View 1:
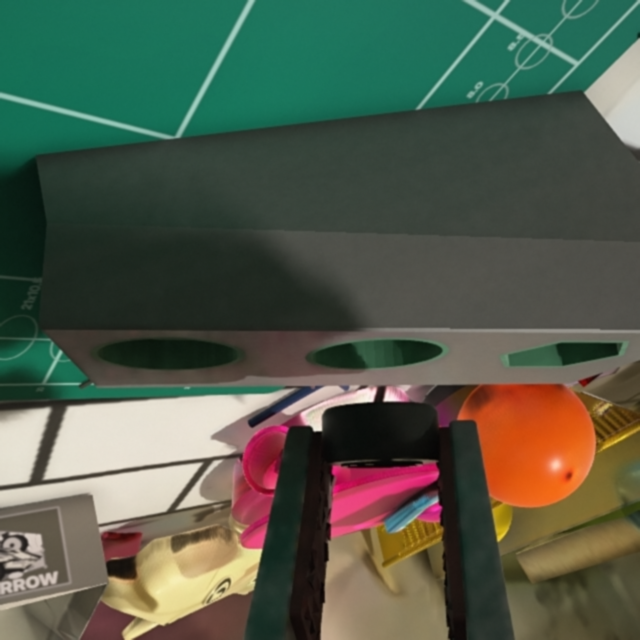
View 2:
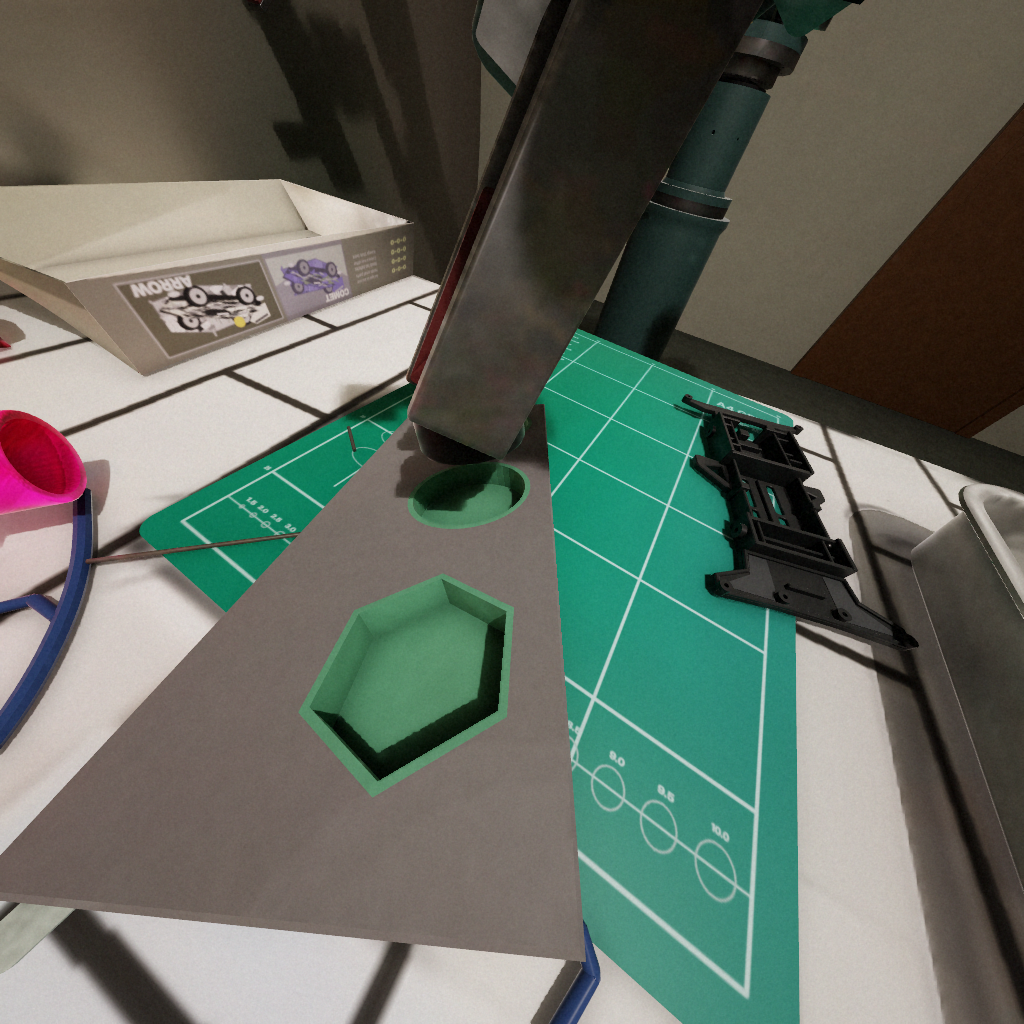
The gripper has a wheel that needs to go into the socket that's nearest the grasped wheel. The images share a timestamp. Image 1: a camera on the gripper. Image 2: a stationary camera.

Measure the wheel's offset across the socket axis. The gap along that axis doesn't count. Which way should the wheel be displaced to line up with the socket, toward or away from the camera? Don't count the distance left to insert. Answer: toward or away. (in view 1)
away
